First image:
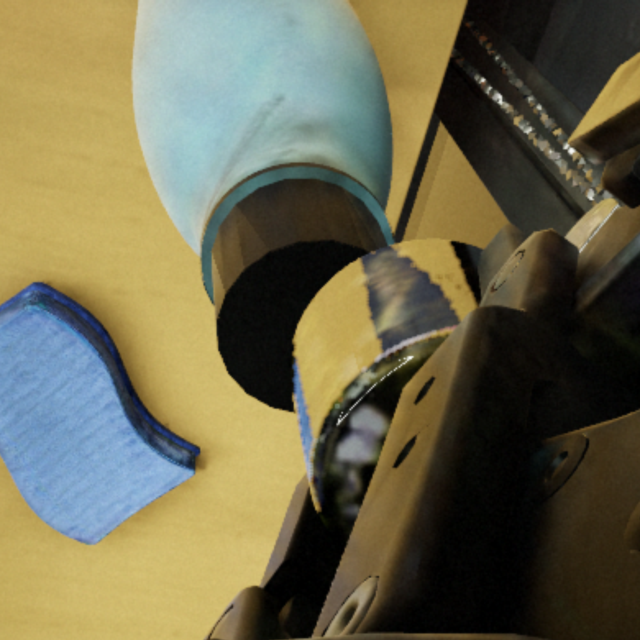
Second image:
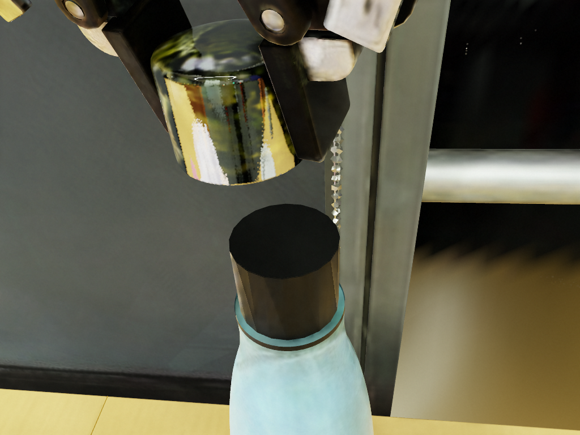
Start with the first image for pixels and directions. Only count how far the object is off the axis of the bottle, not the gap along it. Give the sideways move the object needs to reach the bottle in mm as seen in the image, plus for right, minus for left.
-14.2 mm
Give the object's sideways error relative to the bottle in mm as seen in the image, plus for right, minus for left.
+14.2 mm
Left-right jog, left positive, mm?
14.2 mm
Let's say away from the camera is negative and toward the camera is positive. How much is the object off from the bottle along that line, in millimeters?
+4.0 mm
